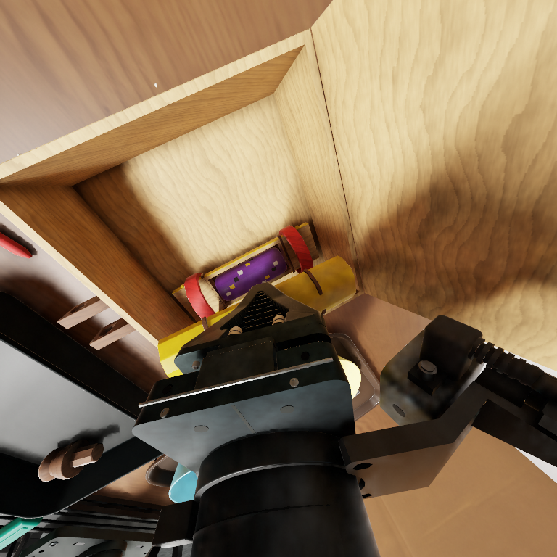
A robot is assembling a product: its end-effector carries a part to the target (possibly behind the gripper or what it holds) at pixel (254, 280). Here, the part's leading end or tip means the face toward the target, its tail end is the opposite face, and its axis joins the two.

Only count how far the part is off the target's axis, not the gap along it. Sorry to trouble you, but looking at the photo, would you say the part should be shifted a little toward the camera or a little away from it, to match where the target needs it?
toward

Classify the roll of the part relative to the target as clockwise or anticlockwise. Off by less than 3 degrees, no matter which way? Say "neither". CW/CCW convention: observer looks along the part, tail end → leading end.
clockwise

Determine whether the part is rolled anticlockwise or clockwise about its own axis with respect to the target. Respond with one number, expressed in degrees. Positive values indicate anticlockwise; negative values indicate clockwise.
-7

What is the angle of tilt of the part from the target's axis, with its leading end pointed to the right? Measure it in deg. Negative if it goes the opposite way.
-6

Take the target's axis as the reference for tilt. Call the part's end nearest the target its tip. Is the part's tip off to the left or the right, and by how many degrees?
The left, 6°

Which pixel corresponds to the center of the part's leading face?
(265, 313)

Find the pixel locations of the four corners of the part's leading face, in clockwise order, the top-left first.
(157, 338), (337, 253), (342, 294), (189, 375)

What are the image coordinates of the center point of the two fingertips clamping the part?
(268, 307)

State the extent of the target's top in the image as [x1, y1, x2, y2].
[224, 262, 283, 298]

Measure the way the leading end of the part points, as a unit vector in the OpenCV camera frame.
[-0.39, -0.40, 0.83]

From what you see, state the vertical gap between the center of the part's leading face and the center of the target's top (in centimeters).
4.0

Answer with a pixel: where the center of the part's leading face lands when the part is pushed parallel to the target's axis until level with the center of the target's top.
(256, 290)
